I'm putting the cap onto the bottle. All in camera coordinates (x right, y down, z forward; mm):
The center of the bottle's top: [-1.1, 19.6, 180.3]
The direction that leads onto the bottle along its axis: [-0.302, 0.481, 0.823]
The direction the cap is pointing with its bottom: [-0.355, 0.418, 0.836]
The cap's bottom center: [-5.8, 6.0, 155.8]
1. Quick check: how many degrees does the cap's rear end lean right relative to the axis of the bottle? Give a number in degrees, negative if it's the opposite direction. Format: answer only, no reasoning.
3
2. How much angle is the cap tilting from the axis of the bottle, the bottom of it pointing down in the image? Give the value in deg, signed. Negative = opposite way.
-3
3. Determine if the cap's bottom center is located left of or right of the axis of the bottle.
Left
